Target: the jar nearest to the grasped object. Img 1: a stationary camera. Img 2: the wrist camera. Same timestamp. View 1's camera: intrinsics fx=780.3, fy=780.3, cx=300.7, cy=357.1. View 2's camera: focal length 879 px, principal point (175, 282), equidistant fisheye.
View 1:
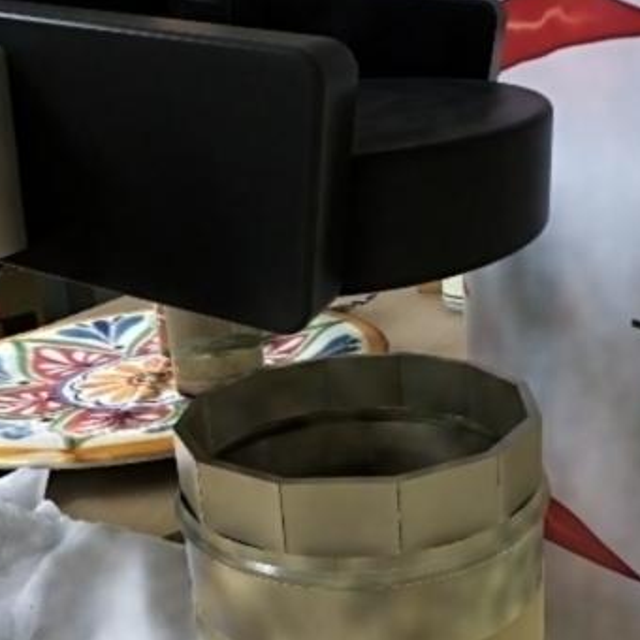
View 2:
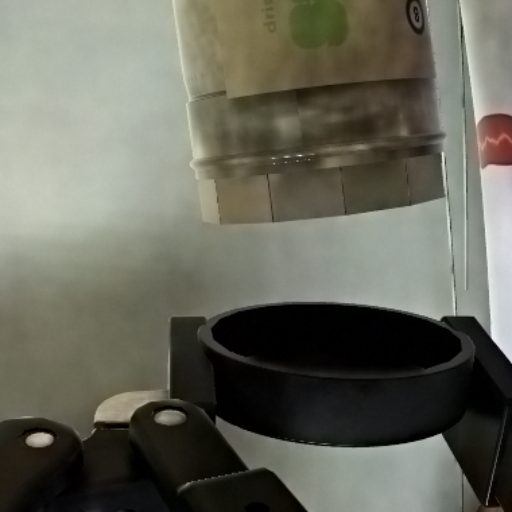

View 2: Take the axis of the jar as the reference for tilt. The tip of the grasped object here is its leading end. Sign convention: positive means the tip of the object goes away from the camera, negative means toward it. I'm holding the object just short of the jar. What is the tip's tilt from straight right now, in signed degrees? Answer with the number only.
-3
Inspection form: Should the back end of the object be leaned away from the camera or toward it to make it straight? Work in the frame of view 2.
The back end should be leaned 3° toward the camera.
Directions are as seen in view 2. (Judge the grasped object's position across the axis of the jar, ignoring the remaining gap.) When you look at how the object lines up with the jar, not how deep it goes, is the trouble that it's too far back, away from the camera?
No
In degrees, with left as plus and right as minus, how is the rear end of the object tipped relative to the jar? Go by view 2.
+9°
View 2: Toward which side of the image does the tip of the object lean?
Right
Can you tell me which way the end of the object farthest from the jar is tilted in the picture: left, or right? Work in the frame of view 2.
Left
